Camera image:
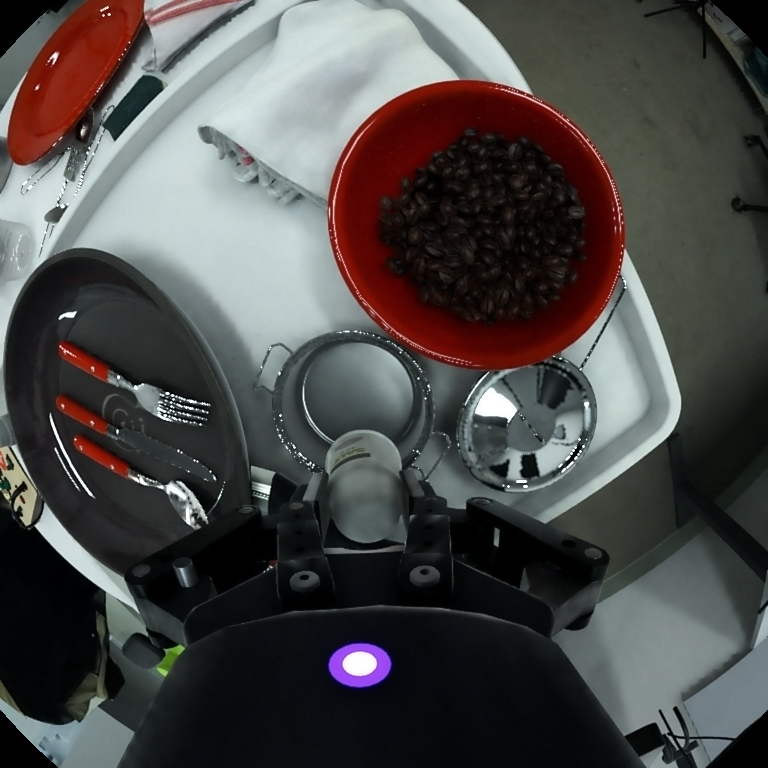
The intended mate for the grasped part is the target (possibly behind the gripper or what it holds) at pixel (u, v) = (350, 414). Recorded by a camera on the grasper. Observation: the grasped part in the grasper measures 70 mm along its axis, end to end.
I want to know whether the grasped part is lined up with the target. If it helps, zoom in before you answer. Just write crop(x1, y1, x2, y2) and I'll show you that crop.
crop(180, 310, 580, 710)
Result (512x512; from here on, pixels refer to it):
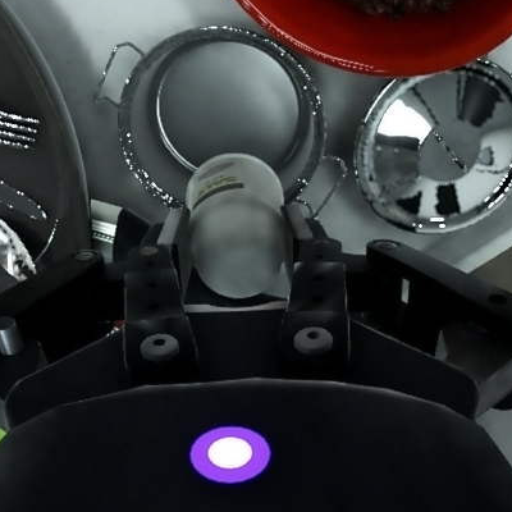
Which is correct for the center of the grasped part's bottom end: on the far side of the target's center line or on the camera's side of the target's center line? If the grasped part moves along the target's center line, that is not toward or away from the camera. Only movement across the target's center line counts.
far side
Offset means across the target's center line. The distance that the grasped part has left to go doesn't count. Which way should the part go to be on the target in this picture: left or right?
left
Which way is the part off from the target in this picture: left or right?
right
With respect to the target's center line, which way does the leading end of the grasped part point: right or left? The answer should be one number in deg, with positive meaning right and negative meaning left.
-5
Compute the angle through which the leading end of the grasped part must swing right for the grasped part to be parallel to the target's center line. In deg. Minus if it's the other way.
5
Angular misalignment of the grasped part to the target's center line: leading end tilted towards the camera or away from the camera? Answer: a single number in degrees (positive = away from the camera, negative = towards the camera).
12
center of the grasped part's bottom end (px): (234, 199)
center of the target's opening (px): (218, 133)
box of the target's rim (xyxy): [121, 30, 322, 222]
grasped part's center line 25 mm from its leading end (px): (236, 218)
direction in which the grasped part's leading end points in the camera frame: [-0.08, -0.09, 0.99]
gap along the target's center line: 6.6 mm
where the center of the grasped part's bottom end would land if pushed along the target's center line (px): (236, 193)
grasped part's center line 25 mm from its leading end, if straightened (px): (228, 227)
